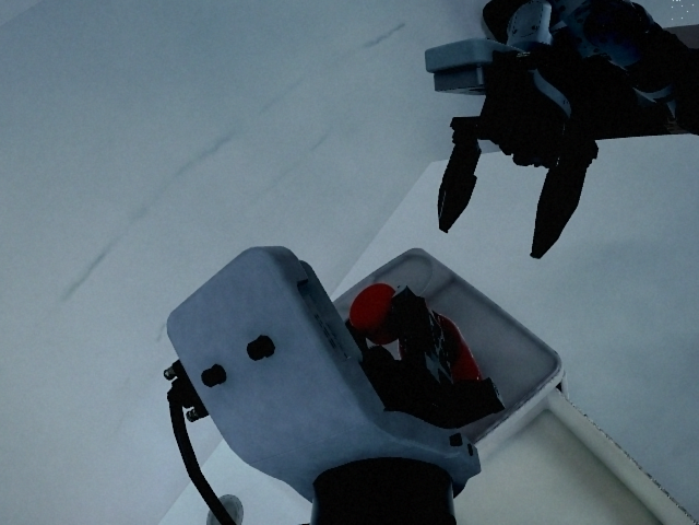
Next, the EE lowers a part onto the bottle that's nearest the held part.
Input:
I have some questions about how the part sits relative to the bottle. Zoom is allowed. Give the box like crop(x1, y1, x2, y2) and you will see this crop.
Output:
crop(320, 270, 450, 400)
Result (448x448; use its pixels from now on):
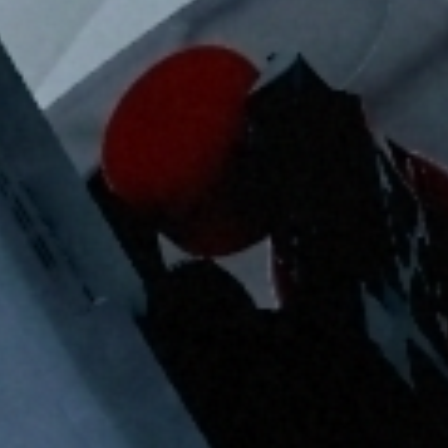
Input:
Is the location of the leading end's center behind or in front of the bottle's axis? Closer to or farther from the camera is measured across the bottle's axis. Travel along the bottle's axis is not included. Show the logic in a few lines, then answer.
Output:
Leading end at (237, 179), bottle at (302, 138)
Gap along the axis ≈ 4.1 mm
Pushed straight on, it lands at (248, 194)
Its miss has a component of 14.7 px toward the viewer
Scale that way ≈ 3.84 px/mm
Offset = 14.7 / 3.84 = 3.8 mm
Final answer: in front
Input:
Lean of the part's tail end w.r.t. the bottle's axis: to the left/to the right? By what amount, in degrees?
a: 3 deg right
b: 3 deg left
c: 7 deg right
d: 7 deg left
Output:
d
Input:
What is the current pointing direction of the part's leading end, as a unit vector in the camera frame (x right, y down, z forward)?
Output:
[0.60, 0.61, 0.52]
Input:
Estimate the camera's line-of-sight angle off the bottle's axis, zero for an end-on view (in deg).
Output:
49 deg
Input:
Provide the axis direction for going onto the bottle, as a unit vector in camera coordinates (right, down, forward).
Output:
[0.51, 0.71, 0.50]
